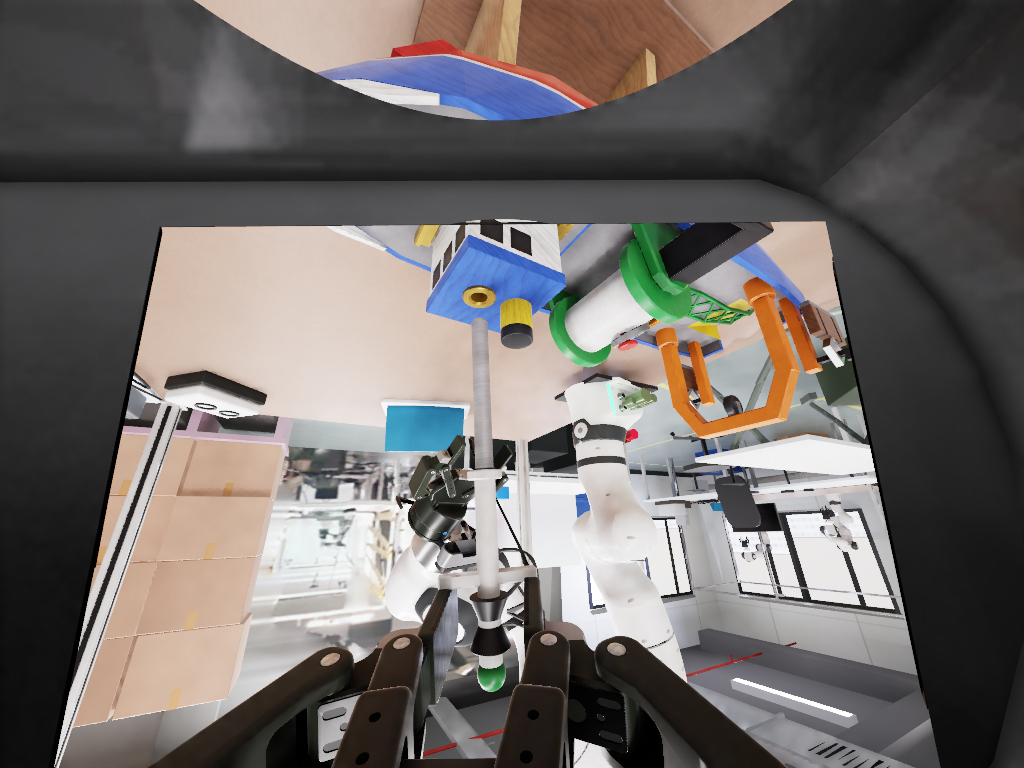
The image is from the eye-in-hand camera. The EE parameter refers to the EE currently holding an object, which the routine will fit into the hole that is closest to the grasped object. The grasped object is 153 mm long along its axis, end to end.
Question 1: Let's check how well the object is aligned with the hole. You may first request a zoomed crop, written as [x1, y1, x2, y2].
[430, 270, 550, 390]
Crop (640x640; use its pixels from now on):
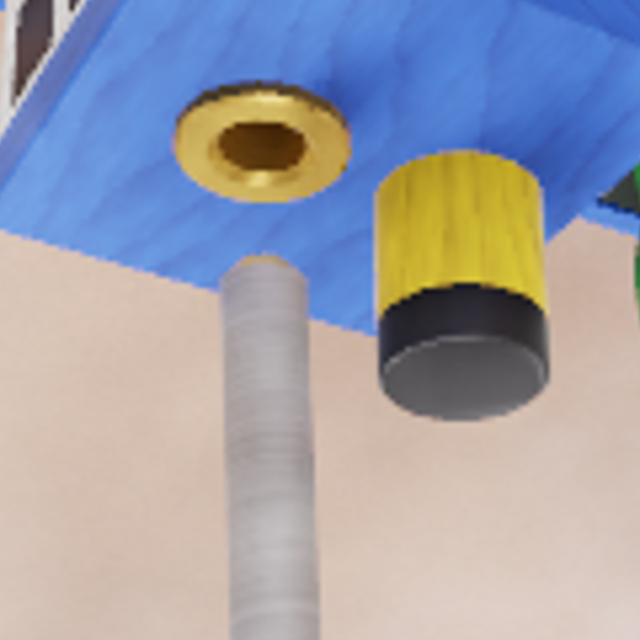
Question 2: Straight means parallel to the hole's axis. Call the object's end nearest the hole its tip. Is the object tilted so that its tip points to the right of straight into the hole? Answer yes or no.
no
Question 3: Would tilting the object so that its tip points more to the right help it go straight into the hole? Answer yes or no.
yes
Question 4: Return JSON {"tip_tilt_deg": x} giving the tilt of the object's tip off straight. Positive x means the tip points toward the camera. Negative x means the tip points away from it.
{"tip_tilt_deg": 7.1}
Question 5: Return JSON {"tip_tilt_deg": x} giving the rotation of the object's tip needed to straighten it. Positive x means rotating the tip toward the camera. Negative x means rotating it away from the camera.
{"tip_tilt_deg": -7.1}
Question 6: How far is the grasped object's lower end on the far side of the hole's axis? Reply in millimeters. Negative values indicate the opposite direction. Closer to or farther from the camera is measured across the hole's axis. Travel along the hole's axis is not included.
-1.5
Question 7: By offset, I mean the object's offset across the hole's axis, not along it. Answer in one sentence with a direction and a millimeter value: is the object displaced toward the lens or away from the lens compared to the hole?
It is displaced 1.5 mm toward the lens.
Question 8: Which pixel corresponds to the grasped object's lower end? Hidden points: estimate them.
(262, 264)
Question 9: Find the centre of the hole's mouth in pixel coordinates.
(262, 154)
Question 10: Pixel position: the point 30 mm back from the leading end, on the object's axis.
(273, 576)
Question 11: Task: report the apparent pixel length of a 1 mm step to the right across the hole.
10.5
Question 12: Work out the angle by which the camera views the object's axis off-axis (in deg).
64.2°
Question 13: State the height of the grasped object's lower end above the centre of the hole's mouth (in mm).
13.3 mm
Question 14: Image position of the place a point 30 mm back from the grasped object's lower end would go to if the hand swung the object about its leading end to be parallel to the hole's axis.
(259, 561)
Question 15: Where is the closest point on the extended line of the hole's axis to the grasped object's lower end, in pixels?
(261, 273)
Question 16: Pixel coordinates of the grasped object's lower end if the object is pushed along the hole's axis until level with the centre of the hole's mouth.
(263, 144)
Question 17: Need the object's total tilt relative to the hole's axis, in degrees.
7.4°
